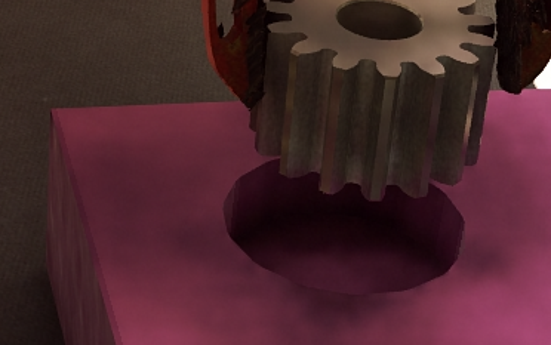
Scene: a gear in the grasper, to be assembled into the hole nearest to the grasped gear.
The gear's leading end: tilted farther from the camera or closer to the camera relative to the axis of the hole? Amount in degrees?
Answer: 1° closer

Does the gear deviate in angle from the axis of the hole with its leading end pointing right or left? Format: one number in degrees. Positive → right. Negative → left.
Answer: +1

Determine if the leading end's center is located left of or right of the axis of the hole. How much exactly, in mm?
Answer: 1 mm right

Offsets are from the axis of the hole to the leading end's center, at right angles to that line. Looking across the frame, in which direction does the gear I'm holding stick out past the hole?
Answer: To the right.

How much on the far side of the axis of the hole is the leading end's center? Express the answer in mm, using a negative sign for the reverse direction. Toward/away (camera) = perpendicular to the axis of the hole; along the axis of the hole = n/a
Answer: -2
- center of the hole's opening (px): (345, 219)
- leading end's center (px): (364, 138)
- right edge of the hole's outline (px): (466, 237)
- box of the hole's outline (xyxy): [223, 152, 465, 293]
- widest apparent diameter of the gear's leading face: 229 px
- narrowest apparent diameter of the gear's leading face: 117 px
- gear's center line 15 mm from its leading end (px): (373, 67)
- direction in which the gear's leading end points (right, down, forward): [-0.13, 0.83, 0.53]
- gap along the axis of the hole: 20 mm
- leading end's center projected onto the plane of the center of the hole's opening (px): (351, 226)
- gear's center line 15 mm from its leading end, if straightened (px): (375, 68)
